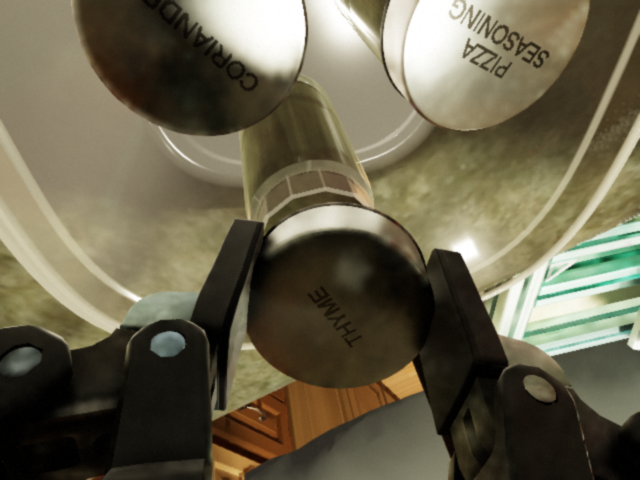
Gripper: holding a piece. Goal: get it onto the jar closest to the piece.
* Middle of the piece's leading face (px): (337, 284)
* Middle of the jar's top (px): (318, 239)
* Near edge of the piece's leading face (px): (320, 202)
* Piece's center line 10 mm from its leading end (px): (337, 306)
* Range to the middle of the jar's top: 12.7 cm
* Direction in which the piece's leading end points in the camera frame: [0.05, -0.42, 0.91]
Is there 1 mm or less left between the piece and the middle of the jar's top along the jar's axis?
No
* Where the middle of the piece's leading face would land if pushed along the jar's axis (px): (321, 228)
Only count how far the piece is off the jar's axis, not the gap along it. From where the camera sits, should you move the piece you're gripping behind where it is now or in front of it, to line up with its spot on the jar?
Behind
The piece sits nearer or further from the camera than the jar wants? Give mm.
Nearer, 4.2 mm.
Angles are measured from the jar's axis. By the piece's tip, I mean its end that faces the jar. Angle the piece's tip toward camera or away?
toward
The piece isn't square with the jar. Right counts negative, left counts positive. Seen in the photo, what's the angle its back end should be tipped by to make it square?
-9°
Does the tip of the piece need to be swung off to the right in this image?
No.
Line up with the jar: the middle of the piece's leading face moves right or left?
Left
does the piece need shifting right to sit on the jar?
no
